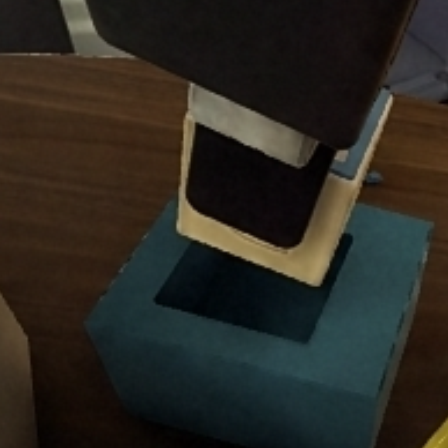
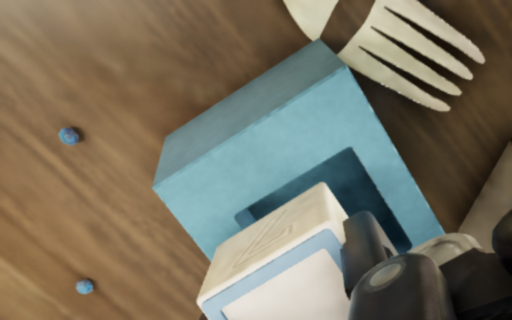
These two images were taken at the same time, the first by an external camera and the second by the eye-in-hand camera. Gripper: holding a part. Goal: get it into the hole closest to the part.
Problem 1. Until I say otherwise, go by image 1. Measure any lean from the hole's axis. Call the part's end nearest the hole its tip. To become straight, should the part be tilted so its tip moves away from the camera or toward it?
It should be tilted so its tip moves toward the camera.

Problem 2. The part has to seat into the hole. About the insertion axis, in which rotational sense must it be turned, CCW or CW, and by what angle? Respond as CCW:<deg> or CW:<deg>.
CW:2

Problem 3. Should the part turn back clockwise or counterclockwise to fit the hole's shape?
clockwise

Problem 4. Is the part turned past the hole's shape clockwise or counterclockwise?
counterclockwise

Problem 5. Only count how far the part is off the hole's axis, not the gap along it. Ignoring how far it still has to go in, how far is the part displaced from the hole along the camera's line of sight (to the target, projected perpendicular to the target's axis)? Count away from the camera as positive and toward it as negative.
+6.3 mm

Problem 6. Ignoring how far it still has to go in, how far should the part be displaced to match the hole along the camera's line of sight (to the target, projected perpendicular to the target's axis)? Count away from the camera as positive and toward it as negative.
-6.3 mm

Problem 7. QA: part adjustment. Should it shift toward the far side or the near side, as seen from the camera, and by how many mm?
Near side, 6.3 mm

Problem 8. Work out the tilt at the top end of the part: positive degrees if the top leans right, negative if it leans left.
+12°

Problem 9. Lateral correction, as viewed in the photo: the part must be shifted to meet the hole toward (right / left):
Left

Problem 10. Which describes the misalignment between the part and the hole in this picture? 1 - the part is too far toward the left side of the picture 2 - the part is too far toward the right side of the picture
2
